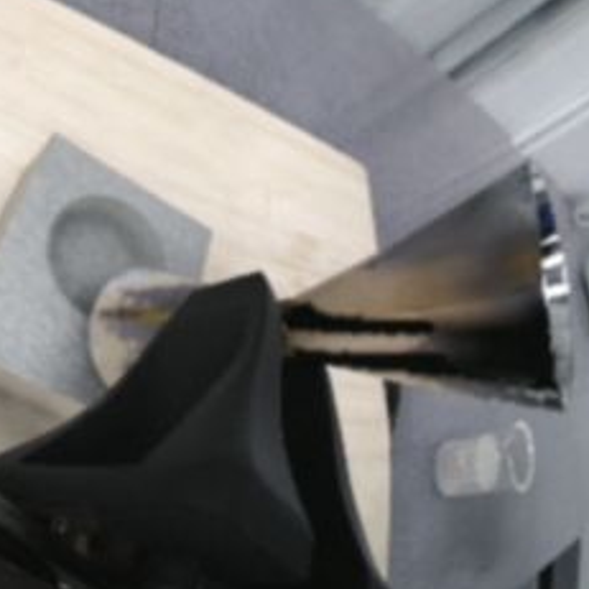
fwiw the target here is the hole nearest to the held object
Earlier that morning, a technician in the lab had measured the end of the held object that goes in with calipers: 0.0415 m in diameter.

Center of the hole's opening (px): (109, 256)
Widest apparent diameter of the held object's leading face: 134 px
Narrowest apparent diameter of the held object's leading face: 105 px
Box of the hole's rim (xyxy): [47, 194, 166, 322]
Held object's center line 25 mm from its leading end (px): (206, 332)
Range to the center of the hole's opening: 16.8 cm
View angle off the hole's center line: 33°
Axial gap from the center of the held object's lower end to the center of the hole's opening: 6.1 mm
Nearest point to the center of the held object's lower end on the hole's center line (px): (119, 251)
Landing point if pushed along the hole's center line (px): (135, 338)

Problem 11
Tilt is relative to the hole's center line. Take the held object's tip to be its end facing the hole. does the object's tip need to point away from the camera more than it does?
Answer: yes

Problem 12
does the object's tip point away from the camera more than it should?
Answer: no

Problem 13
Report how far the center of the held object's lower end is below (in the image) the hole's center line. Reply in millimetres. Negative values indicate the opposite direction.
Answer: 27.0

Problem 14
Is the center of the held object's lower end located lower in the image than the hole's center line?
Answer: Yes
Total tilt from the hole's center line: 12°
